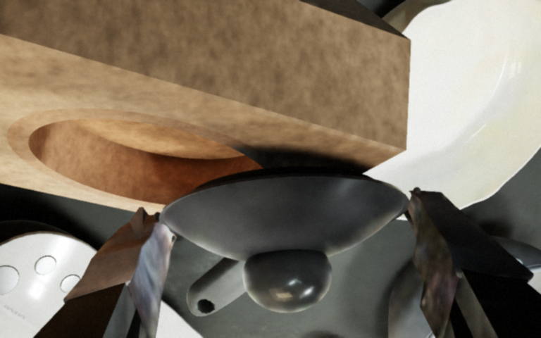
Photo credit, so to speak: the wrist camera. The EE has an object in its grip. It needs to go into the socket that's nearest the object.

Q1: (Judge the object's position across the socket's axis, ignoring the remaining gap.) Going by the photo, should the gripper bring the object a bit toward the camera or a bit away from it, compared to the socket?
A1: A bit away from the camera, 10.7 mm.
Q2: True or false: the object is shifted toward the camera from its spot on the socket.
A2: True
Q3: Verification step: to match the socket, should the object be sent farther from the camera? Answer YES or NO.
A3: YES
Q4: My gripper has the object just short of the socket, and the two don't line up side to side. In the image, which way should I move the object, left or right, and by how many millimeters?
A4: Left, 32.9 mm
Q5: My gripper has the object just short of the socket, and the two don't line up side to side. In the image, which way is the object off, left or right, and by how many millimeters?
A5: Right, 32.9 mm
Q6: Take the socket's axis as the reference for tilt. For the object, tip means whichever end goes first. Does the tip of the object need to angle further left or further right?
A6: Further right
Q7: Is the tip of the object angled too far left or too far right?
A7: Too far left
